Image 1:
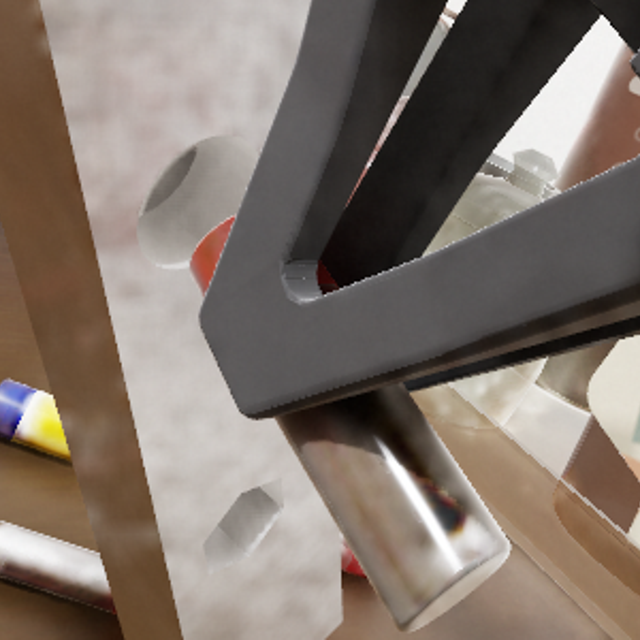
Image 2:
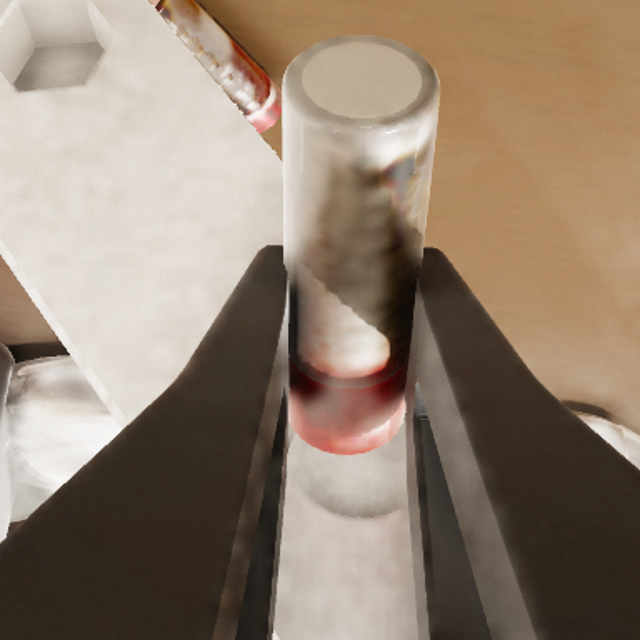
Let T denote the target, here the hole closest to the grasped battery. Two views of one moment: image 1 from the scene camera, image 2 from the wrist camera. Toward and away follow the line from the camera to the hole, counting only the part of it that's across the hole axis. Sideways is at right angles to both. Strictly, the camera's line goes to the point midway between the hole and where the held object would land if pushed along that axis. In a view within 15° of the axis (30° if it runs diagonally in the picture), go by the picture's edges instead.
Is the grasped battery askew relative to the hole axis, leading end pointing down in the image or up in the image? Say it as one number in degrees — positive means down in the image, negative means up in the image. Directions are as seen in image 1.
-18

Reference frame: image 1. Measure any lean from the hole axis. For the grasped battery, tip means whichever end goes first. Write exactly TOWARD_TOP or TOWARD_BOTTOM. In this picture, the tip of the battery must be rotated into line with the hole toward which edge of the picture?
TOWARD_BOTTOM

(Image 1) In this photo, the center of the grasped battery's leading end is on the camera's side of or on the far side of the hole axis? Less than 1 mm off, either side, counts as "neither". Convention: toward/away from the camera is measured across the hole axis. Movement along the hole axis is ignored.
far side

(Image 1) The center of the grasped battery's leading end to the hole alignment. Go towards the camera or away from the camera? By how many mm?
towards, 2 mm
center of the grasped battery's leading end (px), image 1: (236, 236)
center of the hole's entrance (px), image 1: (202, 203)
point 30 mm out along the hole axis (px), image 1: (371, 324)
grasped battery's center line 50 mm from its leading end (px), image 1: (458, 590)
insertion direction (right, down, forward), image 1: [-0.77, -0.42, 0.48]
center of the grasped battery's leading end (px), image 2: (344, 413)
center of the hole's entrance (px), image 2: (359, 440)
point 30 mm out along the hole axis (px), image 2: (364, 358)
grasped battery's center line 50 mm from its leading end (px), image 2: (361, 80)
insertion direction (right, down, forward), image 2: [0.01, 0.42, 0.91]
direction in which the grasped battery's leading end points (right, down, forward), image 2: [-0.02, 0.69, 0.72]
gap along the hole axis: 6 mm
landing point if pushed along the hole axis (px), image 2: (344, 426)
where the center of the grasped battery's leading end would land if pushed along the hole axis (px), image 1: (207, 216)

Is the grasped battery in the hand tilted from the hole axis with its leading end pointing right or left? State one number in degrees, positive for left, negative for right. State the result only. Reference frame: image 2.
1

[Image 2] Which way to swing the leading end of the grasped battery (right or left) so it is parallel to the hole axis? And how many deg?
right, 1°
